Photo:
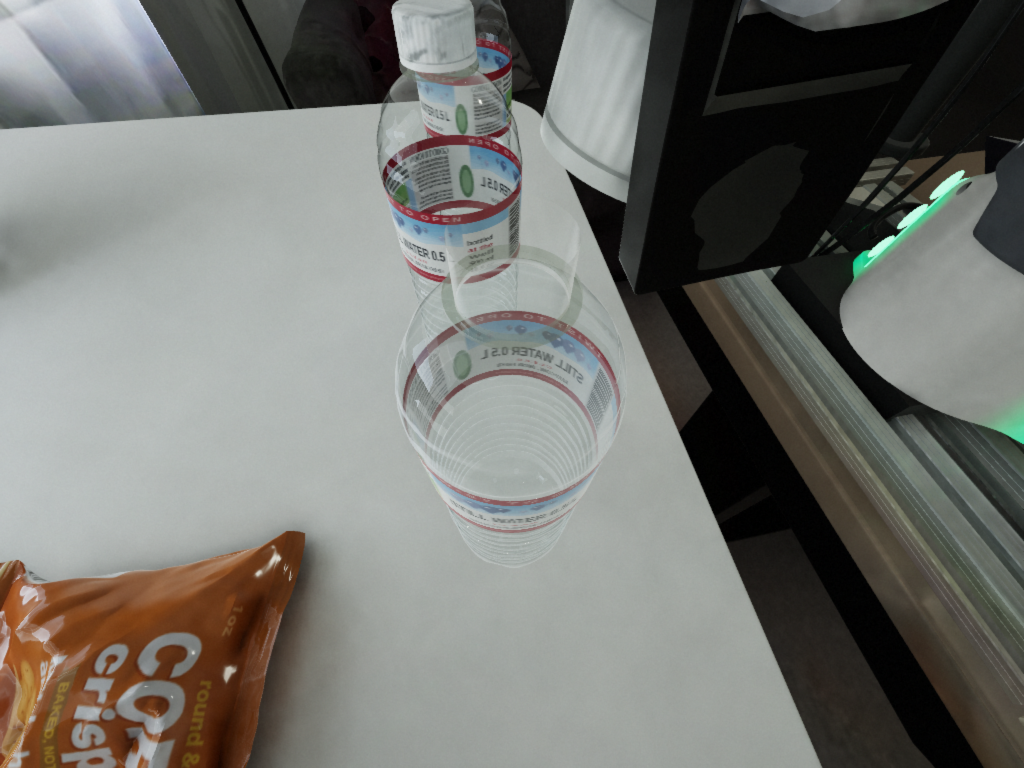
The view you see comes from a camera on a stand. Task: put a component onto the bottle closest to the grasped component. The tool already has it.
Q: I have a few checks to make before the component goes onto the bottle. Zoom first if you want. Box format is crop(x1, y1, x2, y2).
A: crop(240, 0, 770, 530)
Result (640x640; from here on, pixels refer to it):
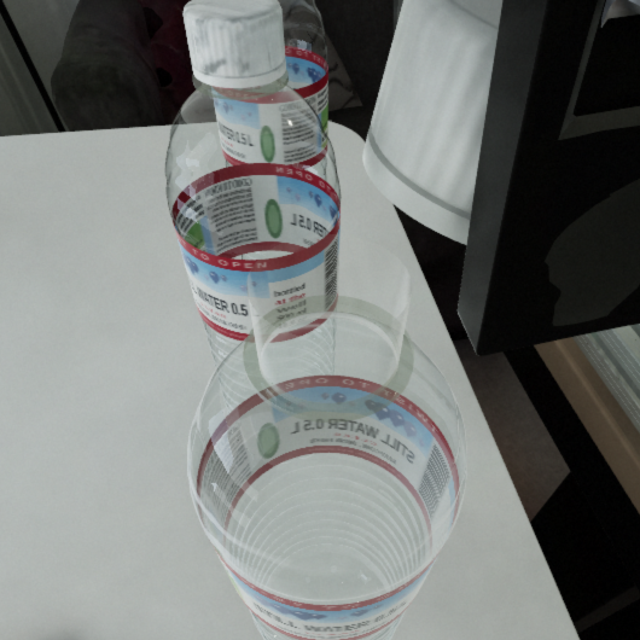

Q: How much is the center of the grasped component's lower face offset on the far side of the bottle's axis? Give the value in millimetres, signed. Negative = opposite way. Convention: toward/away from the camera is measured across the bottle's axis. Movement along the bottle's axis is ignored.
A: -1.8

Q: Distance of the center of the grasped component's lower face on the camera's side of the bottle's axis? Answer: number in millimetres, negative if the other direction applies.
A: 1.8

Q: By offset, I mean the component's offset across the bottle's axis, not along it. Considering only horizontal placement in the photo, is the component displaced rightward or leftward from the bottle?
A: It's displaced rightward.

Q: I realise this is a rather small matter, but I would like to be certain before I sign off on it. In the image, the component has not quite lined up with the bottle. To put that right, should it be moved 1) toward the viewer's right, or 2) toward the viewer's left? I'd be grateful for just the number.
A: 2

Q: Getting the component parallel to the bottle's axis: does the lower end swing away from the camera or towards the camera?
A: away

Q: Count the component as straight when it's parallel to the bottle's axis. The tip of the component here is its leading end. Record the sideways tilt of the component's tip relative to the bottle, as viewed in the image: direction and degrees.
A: Left, 11.5°

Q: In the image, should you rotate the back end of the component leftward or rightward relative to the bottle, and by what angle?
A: Leftward, 11.5°

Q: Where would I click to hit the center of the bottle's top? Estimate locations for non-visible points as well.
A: (329, 349)

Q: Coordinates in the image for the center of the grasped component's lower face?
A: (480, 187)

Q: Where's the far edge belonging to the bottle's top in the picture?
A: (341, 293)

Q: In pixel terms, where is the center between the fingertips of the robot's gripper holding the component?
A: (516, 229)

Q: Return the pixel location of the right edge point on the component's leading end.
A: (594, 223)

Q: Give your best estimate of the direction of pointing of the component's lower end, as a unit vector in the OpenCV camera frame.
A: [-0.21, 0.56, 0.80]

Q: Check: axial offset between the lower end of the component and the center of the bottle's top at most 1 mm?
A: no

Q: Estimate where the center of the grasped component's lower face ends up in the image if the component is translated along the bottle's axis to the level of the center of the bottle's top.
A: (432, 368)

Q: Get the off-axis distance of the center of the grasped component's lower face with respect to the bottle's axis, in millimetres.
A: 17.8 mm
